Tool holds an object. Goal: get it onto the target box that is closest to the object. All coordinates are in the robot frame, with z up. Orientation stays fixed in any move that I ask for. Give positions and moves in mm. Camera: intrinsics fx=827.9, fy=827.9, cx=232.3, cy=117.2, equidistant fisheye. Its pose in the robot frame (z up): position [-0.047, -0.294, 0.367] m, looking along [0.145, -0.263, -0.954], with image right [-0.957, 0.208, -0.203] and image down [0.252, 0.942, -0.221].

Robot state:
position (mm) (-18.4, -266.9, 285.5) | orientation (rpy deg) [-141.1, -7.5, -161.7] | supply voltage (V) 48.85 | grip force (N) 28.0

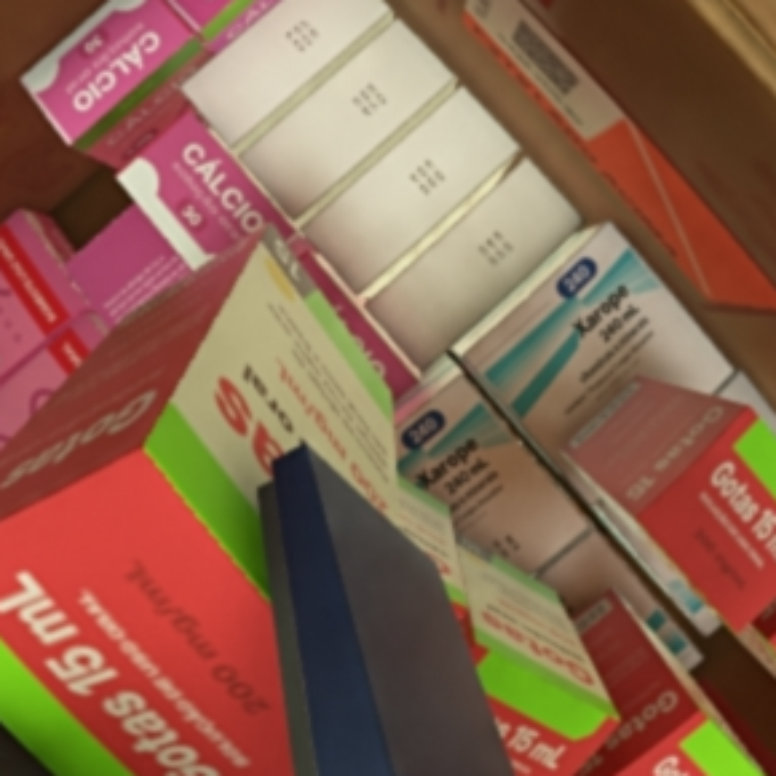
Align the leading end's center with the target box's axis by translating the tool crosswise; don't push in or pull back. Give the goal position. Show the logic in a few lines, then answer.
Now at (-18.4, -266.9, 285.5)
Move by (0.1, 5.6, 0.0)
x: -18.4 + 0.1 = -18.3
y: -266.9 + 5.6 = -261.3
z: 285.5 + 0.0 = 285.5
Answer: (-18.3, -261.3, 285.5)
